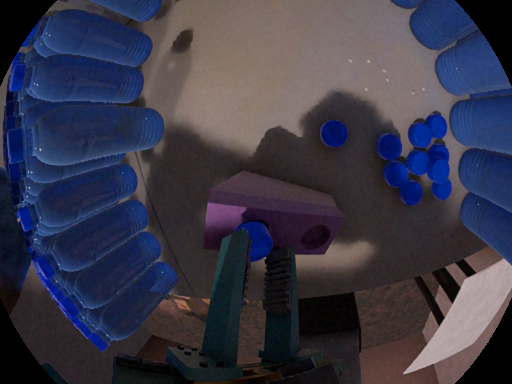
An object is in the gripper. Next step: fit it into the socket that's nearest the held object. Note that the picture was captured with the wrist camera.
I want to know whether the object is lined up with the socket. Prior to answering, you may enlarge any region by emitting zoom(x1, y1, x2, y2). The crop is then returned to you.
zoom(190, 180, 290, 280)
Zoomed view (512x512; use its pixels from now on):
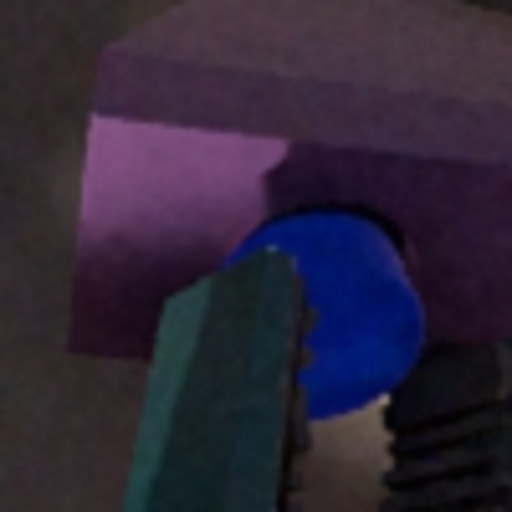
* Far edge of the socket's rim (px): x=334, y=344
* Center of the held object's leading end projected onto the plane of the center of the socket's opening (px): x=301, y=266
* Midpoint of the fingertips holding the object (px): x=355, y=332
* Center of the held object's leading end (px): x=306, y=293
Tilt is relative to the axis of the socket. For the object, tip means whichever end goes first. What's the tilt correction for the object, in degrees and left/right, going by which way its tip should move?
8° right
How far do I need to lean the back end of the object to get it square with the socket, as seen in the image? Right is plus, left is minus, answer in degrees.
-8°
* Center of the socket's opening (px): x=322, y=278
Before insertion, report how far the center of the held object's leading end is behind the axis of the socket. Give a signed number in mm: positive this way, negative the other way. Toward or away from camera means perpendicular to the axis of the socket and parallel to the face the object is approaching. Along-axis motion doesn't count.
-3.4
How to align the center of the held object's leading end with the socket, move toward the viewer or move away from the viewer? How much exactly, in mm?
Away, 3.4 mm
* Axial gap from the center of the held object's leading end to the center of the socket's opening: 6.2 mm
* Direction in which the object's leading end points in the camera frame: [-0.27, -0.45, 0.85]
